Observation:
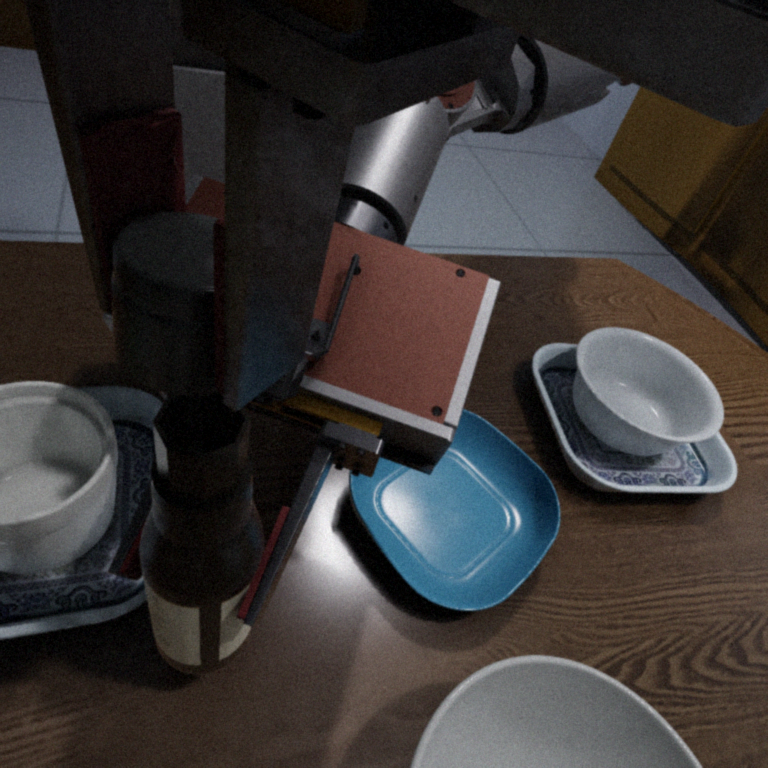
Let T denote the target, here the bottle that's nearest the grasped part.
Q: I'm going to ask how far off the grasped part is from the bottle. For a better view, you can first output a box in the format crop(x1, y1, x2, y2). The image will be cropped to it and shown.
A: crop(0, 170, 400, 570)
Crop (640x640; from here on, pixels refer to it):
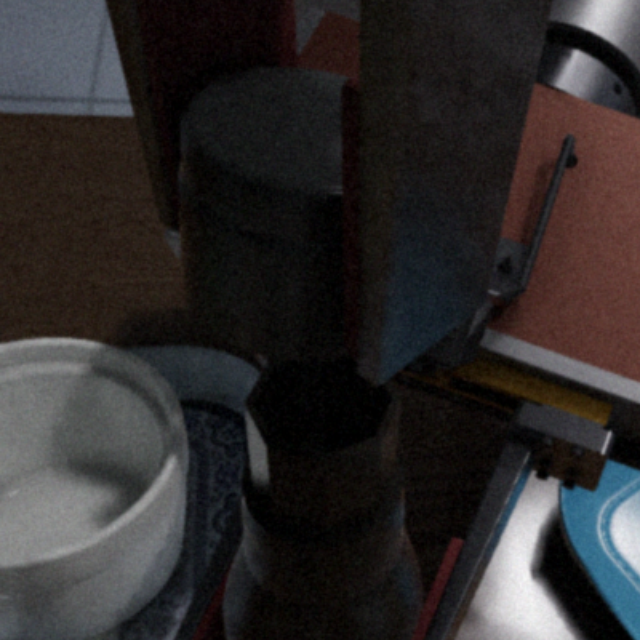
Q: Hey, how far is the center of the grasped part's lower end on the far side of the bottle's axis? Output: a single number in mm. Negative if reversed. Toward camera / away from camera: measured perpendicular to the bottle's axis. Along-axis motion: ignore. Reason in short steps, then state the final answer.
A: Bottom at [300, 284], bottle at [324, 400]
Gap along the axis ≈ 31.3 mm
Pushed straight on, it lands at [305, 415]
Its miss has a component of 14.1 px towards the camera
Scale that way ≈ 4.62 px/mm
Offset = 14.1 / 4.62 = 3.1 mm
Answer: -3.1
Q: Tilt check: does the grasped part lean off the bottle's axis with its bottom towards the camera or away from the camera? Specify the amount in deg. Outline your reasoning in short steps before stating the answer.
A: Bottom at [300, 284]
20 mm back along its center line: [309, 168]
If it were straight, that would be at [296, 174]
The difference has a component of 6.6 px away from the camera
At about 4.82 px/mm, that's 6.6 / 4.82 = 1.4 mm
Its rear end leans asin(1.4 / 20) = 4° that way, so its bottom points towards the camera
Answer: towards, 4°
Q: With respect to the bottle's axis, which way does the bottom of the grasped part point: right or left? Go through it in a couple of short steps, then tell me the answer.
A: Bottom at [300, 284]
20 mm back along its center line: [309, 168]
If it were straight, that would be at [296, 174]
The difference has a component of 13.1 px right
At about 8.11 px/mm, that's 13.1 / 8.11 = 1.6 mm
Its rear end leans asin(1.6 / 20) = 5° that way, so its bottom points left
Answer: left
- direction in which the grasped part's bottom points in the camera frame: [-0.28, 0.72, 0.64]
